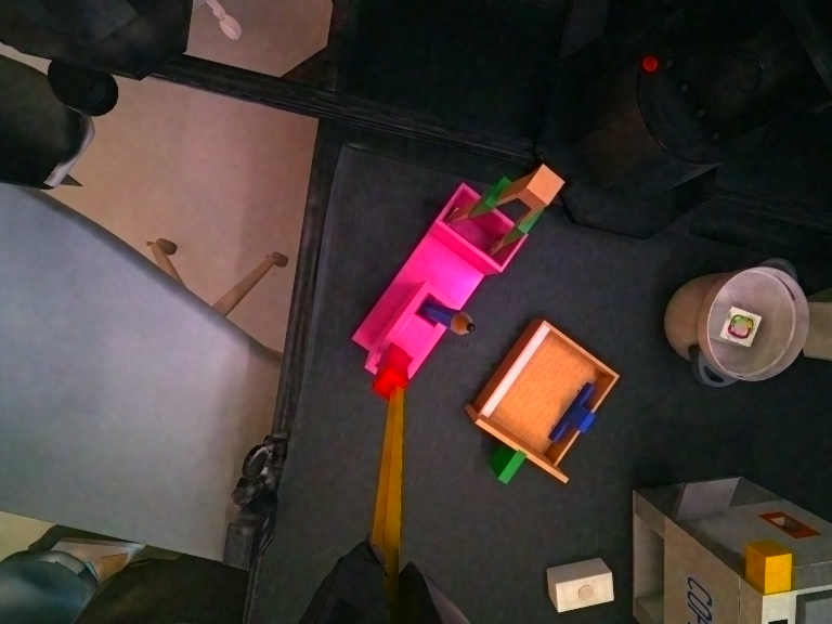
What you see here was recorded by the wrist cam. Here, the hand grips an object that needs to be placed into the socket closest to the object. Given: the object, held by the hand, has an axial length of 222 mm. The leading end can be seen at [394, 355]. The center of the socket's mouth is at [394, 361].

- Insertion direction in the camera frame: [-0.09, -0.07, 0.99]
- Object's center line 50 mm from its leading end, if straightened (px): [395, 373]
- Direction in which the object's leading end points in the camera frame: [-0.03, -0.15, 0.99]
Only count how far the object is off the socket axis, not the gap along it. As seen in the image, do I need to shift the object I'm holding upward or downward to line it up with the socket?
downward
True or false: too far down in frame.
False
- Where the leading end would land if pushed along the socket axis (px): [394, 353]
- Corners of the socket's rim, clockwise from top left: [391, 342], [413, 358], [397, 380], [374, 365]
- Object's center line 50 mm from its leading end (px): [390, 379]
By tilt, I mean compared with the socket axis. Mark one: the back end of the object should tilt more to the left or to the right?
right
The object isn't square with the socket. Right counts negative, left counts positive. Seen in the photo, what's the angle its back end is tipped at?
3°
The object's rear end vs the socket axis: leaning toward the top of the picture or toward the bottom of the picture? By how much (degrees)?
Down, 4 degrees
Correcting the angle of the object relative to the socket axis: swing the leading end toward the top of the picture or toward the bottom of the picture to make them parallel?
Down
